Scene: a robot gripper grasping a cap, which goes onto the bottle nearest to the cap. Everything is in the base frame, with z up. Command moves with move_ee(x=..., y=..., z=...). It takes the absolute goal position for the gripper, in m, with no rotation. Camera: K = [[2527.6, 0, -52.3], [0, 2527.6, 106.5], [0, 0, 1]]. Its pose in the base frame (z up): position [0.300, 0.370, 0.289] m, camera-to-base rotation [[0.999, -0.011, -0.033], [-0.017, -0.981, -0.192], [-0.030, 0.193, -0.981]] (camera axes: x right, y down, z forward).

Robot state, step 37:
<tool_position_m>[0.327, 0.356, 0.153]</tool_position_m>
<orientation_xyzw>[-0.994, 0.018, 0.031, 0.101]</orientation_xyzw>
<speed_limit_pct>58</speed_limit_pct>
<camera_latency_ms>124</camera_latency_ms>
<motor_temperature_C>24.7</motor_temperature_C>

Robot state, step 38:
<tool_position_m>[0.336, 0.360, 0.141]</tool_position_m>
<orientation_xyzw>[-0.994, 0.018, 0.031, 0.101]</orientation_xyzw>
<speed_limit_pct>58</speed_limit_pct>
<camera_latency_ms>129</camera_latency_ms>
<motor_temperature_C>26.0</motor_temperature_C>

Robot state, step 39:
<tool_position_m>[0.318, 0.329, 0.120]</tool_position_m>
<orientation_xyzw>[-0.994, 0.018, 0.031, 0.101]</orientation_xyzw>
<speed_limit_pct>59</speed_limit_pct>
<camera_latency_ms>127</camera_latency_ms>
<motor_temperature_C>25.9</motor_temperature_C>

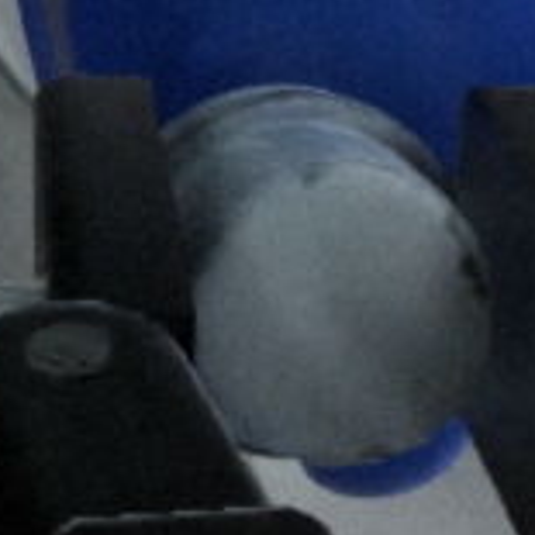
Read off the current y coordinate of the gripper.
0.329
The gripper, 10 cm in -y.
move_ee(x=0.318, y=0.229, z=0.120)
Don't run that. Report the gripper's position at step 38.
[0.336, 0.360, 0.141]
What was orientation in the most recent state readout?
[-0.994, 0.018, 0.031, 0.101]
